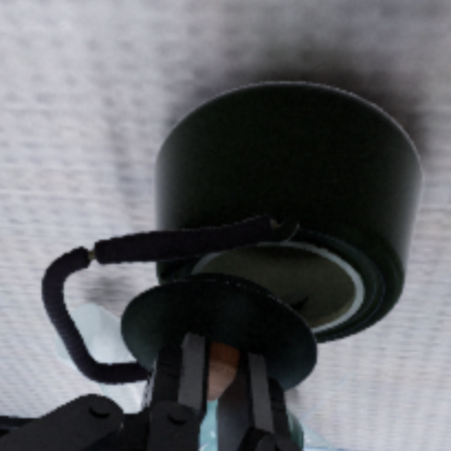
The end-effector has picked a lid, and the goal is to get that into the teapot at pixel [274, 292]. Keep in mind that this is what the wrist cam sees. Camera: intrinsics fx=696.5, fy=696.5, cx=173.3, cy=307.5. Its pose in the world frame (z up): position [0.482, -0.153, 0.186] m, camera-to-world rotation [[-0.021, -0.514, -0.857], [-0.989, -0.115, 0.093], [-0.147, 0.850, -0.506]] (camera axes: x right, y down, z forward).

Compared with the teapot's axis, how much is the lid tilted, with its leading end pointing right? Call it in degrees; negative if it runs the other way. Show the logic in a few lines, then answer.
Leading end at (223, 314)
20 mm back along its center line: (212, 367)
If it were straight, that would be at (215, 370)
The difference has a component of 3.3 px left
At about 3.3 px/mm, that's 3.3 / 3.3 = 1.0 mm
Its rear end leans asin(1.0 / 20) = 3° that way, so its leading end points right
=> 3

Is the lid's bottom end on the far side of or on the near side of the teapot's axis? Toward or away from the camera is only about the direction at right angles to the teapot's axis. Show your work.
Leading end at (223, 314), teapot at (274, 292)
Gap along the axis ≈ 17.2 mm
Pushed straight in, it lands at (228, 269)
Its miss has a component of 18.0 px to the near side
Scale that way ≈ 1.64 px/mm
Offset = 18.0 / 1.64 = 11.0 mm
=> near side

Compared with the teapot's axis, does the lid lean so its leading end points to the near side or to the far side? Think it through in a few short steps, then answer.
Leading end at (223, 314)
20 mm back along its center line: (212, 367)
If it were straight, that would be at (215, 370)
The difference has a component of 2.4 px to the near side
At about 1.46 px/mm, that's 2.4 / 1.46 = 1.6 mm
Its rear end leans asin(1.6 / 20) = 5° that way, so its leading end points to the far side
=> far side

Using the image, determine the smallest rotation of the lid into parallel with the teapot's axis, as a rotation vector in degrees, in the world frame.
[3, -5, 0]

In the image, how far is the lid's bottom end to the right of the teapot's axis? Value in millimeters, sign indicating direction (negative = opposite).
-16.1

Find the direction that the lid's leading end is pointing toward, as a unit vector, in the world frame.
[-0.08, -0.05, -1.00]

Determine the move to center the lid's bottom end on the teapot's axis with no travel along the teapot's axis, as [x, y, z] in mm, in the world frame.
[-10.7, -16.3, 0.0]

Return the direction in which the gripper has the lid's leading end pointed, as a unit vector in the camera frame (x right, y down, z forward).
[0.20, -0.80, 0.57]

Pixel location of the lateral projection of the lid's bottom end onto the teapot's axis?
(270, 336)
